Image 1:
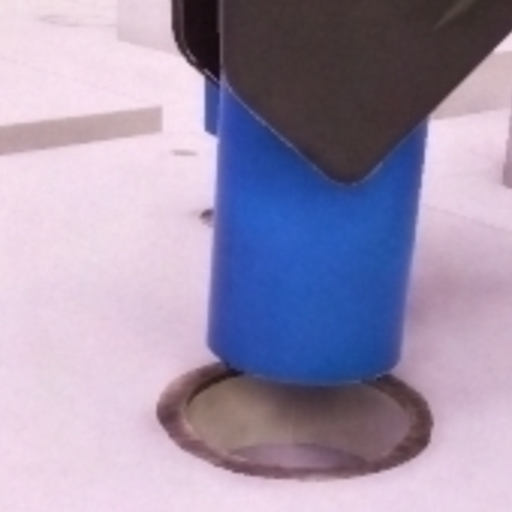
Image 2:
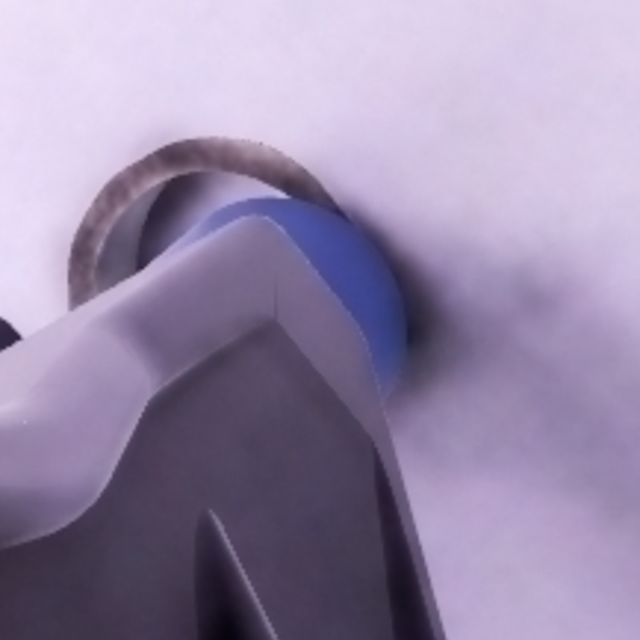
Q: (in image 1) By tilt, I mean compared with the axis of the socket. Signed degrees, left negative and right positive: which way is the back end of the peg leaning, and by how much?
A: +2°
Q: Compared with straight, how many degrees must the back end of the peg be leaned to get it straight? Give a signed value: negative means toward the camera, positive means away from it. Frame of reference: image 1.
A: -3°
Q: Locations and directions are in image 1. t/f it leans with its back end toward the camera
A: false
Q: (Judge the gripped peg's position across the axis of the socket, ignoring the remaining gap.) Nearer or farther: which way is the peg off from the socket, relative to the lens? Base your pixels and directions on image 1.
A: Farther
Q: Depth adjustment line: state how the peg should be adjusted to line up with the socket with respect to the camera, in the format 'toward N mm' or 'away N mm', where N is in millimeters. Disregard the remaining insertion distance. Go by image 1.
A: toward 5.2 mm
